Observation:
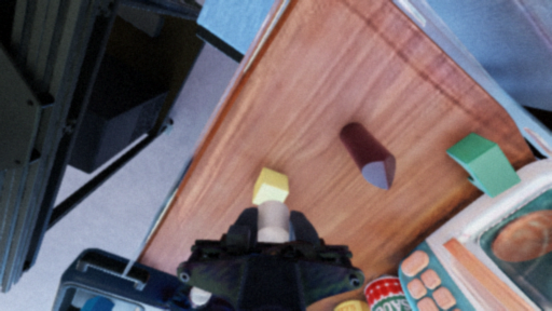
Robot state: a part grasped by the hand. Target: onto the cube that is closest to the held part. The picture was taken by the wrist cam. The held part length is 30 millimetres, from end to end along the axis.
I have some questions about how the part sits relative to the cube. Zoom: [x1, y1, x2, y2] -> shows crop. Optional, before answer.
[210, 150, 330, 270]
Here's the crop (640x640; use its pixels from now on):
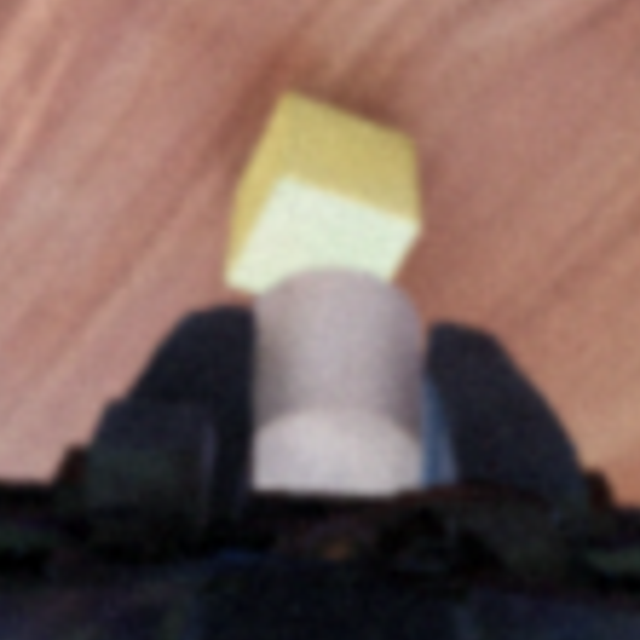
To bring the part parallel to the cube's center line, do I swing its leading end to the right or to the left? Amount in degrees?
0°
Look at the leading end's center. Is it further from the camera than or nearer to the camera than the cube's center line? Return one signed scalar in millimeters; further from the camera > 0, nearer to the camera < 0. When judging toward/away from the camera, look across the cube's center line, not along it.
-9
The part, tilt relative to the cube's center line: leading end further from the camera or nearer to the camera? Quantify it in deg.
Nearer, 1°
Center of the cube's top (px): [321, 255]
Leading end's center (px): [333, 332]
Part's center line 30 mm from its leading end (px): [330, 481]
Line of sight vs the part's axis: 43°
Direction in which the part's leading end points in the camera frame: [0.00, -0.49, 0.87]
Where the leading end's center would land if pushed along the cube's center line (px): [334, 216]
